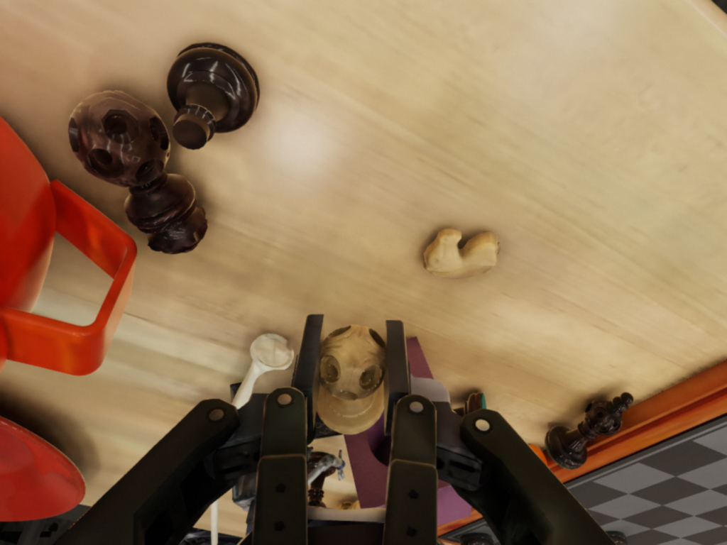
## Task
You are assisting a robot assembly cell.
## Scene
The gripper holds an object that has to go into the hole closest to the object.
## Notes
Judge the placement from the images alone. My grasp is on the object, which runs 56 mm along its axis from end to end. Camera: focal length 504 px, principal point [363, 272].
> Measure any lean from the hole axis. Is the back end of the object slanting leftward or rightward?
It slants rightward.
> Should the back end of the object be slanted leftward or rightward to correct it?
It should be slanted leftward.
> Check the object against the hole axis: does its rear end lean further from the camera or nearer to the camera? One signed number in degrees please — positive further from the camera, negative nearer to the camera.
-14.3
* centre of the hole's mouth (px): [402, 434]
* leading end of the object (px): [350, 399]
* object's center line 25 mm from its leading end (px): [352, 379]
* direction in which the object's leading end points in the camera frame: [-0.05, 0.52, 0.85]
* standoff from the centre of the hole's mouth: 36.1 mm
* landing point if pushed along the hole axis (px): [360, 437]
